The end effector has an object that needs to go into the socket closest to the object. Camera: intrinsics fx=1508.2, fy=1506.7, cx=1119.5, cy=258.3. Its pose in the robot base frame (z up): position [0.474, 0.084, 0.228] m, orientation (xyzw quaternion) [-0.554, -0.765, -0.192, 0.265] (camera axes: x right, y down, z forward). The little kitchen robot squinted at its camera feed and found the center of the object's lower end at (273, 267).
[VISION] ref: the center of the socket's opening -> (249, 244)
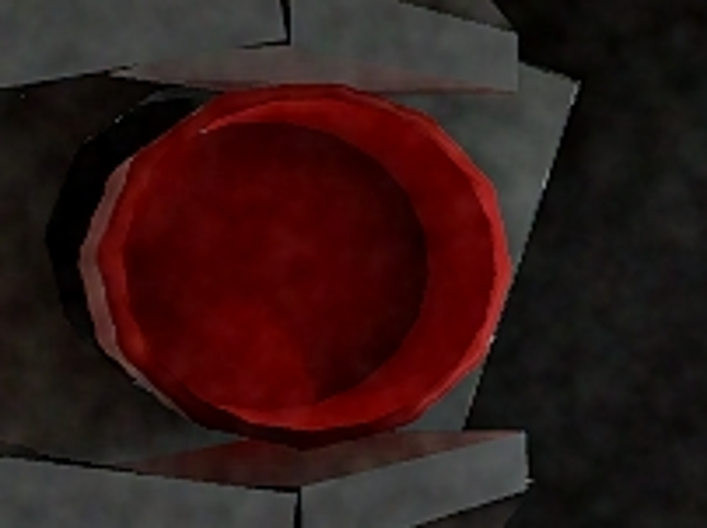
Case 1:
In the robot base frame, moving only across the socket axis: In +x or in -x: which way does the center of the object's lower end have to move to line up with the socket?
-x

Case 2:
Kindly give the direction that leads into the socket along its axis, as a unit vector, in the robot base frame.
[0.00, 0.00, -1.00]

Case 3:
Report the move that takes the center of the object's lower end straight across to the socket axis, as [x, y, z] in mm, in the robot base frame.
[-1.9, -2.6, 0.0]

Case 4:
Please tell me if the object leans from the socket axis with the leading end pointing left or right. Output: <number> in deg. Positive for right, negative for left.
0

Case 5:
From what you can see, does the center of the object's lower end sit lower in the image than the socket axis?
Yes

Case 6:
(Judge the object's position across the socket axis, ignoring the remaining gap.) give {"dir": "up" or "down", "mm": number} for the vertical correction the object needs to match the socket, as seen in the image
{"dir": "up", "mm": 3}

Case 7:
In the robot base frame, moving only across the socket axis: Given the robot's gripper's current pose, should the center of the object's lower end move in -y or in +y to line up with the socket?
-y

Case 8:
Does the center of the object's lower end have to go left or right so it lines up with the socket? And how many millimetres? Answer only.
Left, 2 mm

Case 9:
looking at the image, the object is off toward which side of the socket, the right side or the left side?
the right side

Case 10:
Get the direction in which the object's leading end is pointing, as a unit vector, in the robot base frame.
[0.01, 0.00, -1.00]
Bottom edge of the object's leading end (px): (273, 428)
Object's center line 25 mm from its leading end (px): (317, 265)
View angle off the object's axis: 9 deg

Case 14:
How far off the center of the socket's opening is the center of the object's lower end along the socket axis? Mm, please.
Can't tell exactly from nearly end-on: about 0 to 6 mm. A side view would help.
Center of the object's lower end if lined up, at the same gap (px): (253, 243)
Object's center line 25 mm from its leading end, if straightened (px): (318, 268)
